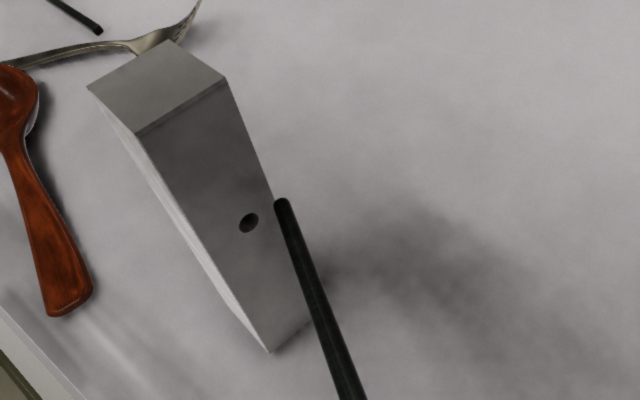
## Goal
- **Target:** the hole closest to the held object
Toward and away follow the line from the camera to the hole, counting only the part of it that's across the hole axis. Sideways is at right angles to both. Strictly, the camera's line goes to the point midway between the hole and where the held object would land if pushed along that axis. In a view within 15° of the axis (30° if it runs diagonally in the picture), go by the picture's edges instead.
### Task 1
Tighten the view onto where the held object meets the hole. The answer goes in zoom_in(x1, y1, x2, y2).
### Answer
zoom_in(230, 100, 400, 270)
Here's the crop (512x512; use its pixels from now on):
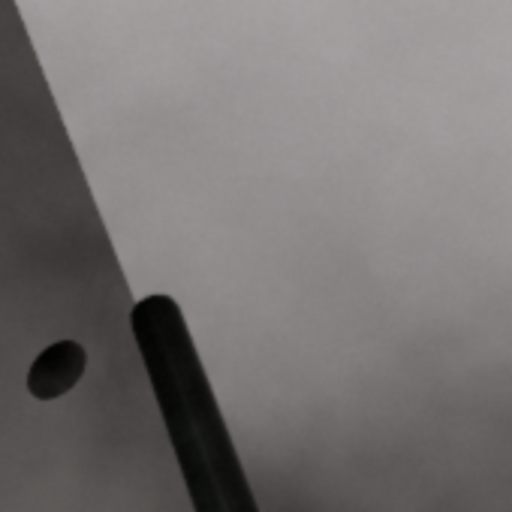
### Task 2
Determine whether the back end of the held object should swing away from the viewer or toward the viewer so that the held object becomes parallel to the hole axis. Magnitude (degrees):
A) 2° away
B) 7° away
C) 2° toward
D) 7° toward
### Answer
B
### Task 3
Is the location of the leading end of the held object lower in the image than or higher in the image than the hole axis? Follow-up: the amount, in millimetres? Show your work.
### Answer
Leading end at (152, 306), hole at (57, 370)
Gap along the axis ≈ 4.1 mm
Pushed straight in, it lands at (121, 280)
Its miss has a component of 109.7 px toward the top of the picture
Scale that way ≈ 12.98 px/mm
Offset = 109.7 / 12.98 = 8.5 mm
So: 8.5 mm higher
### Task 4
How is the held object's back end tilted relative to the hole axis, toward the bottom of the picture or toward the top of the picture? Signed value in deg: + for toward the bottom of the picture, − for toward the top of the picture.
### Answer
21
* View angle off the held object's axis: 46°
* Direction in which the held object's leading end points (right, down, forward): [-0.30, -0.67, 0.68]
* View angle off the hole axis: 48°
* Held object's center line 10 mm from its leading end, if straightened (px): (233, 374)
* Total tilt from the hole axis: 22°
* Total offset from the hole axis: 8.6 mm
